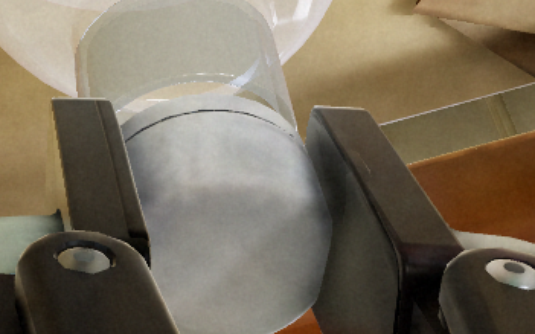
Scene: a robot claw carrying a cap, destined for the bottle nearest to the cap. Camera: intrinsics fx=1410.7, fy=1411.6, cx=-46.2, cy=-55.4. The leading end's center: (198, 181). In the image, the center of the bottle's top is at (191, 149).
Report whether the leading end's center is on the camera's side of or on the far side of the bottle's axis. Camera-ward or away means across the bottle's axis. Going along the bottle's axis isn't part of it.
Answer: far side
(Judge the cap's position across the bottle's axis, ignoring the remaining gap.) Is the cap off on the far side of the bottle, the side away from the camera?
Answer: Yes
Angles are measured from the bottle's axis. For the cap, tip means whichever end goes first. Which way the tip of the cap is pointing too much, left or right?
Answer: It points too much to the left.
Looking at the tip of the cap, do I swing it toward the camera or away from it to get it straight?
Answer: Toward
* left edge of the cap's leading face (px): (89, 201)
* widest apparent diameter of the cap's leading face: 223 px
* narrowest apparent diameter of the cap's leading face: 171 px
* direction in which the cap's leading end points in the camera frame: [-0.01, -0.48, 0.88]
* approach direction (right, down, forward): [-0.01, -0.64, 0.77]
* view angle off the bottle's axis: 49 deg
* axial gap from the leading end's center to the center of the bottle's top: 4.3 mm
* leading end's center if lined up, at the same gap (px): (196, 176)
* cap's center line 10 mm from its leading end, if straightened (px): (210, 248)
